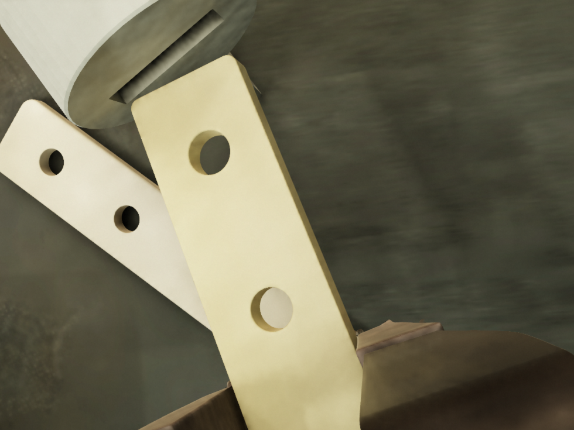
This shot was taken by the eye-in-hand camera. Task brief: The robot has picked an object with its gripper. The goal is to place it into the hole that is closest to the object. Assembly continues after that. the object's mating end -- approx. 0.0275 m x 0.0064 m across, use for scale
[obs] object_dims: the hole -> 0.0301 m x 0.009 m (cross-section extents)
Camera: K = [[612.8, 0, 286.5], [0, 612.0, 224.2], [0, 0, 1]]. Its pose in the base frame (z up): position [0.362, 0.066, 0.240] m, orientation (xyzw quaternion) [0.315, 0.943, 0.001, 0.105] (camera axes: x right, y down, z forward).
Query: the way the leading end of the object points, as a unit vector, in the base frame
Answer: [-0.23, -0.96, -0.15]
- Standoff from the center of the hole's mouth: 5 mm
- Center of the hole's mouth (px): [167, 59]

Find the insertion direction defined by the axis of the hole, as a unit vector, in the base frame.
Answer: [0.00, -1.00, 0.00]
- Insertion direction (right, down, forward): [-0.59, -0.80, 0.06]
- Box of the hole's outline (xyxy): [108, 8, 224, 104]

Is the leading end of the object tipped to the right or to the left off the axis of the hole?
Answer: Right

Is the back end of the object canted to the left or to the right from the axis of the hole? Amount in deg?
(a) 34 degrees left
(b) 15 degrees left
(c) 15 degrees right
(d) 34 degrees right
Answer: b

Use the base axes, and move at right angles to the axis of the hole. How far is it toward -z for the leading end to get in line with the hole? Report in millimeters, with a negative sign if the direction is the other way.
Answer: -4
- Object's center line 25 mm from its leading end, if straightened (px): [248, 167]
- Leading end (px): [183, 80]

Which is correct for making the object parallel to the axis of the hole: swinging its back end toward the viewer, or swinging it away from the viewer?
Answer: Away

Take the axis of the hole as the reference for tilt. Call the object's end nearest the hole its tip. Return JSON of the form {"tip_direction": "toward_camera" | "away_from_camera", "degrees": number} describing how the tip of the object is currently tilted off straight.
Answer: {"tip_direction": "away_from_camera", "degrees": 6}

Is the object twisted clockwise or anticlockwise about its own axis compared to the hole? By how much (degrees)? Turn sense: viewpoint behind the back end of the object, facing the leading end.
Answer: 2 degrees anticlockwise

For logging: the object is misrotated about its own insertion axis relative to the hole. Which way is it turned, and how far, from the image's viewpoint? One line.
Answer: counterclockwise 2 degrees

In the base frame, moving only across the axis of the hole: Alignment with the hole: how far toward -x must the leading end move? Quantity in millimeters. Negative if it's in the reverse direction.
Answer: 1
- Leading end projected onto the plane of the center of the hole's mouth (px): [171, 64]

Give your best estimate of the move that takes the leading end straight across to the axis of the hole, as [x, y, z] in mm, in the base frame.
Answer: [-0.7, 0.0, 4.0]

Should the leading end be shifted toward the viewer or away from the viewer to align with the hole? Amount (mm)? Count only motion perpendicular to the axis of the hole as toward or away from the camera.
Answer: 4 mm toward

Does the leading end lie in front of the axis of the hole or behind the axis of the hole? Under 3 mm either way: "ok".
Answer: Behind
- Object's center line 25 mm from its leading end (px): [221, 179]

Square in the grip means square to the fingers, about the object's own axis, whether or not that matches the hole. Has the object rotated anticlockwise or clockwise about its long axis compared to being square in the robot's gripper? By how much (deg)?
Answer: 3 degrees anticlockwise
